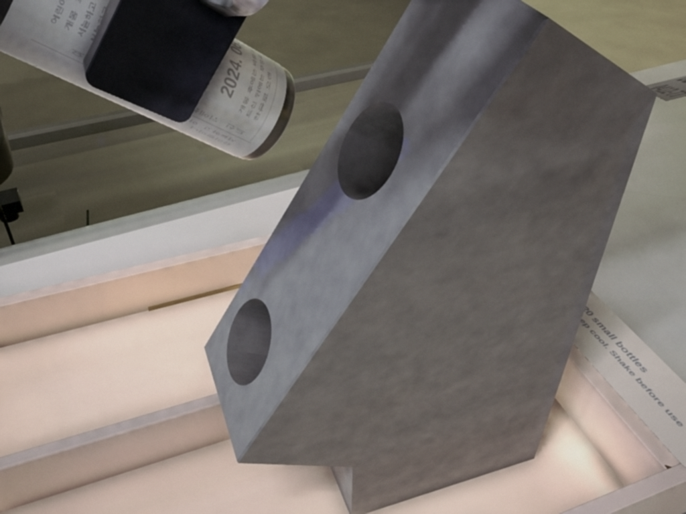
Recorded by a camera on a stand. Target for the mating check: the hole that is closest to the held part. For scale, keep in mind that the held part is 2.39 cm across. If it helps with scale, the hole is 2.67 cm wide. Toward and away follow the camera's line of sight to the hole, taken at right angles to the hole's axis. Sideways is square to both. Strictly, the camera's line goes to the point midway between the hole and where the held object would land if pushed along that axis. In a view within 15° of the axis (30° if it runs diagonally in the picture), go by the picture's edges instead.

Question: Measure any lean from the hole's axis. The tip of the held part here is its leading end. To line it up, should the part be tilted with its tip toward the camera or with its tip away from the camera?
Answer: Tilt it 3° with its tip toward the camera.

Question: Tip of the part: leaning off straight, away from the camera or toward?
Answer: Away

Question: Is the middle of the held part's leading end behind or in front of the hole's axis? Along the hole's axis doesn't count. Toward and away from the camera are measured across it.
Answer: behind

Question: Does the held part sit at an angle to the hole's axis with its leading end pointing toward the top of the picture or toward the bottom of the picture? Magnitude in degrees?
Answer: 5° down

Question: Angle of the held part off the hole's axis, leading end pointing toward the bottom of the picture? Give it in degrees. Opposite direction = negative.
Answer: 5

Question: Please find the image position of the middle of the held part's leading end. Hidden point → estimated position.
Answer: (267, 116)

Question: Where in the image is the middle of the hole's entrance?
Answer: (368, 150)

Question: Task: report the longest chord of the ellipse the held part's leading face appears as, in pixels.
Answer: 98

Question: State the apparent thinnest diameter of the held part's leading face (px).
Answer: 47

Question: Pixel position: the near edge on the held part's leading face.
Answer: (290, 125)

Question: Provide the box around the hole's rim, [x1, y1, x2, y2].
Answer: [337, 101, 403, 199]

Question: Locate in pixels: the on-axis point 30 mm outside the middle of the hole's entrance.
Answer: (271, 111)

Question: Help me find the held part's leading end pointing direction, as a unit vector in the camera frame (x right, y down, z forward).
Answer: [0.72, 0.28, 0.63]

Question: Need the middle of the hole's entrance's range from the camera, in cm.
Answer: 17.5 cm

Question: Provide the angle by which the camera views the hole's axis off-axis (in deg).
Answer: 55

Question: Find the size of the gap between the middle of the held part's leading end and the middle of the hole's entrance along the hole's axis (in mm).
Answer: 29.6

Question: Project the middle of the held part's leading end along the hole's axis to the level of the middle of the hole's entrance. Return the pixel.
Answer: (362, 153)

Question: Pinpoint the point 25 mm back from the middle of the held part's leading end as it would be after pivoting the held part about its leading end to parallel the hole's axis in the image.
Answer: (169, 77)
